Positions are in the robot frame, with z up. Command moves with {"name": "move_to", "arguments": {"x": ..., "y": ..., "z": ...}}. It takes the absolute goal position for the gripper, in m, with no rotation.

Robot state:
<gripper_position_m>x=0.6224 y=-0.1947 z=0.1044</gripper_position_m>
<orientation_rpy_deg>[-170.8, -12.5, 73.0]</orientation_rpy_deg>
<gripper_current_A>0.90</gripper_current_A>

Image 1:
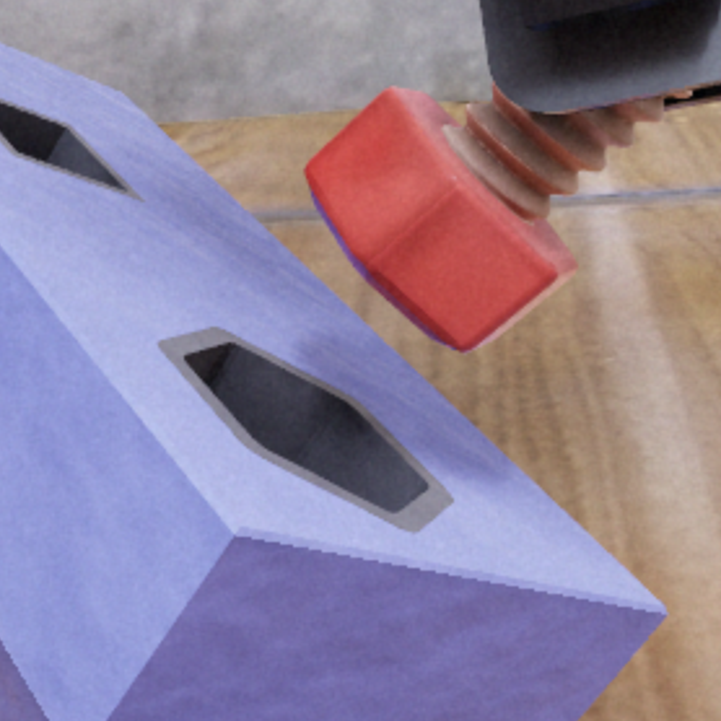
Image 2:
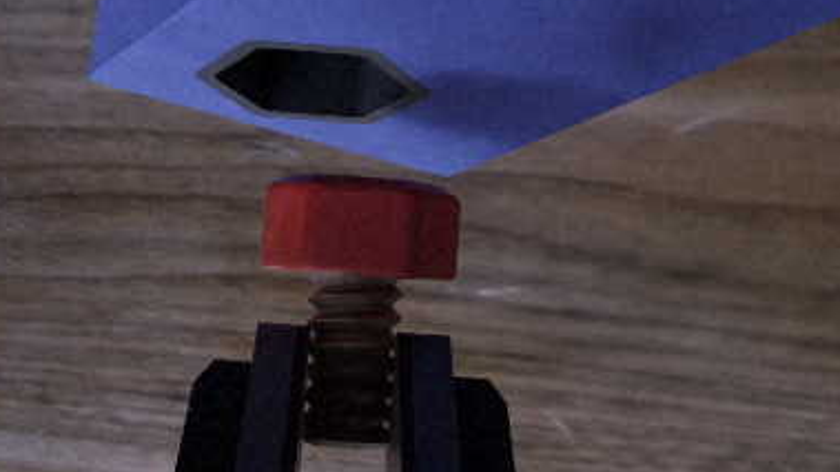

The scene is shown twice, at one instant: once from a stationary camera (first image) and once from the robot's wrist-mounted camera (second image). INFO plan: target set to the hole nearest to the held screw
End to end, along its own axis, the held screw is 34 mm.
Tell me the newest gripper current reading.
0.90 A
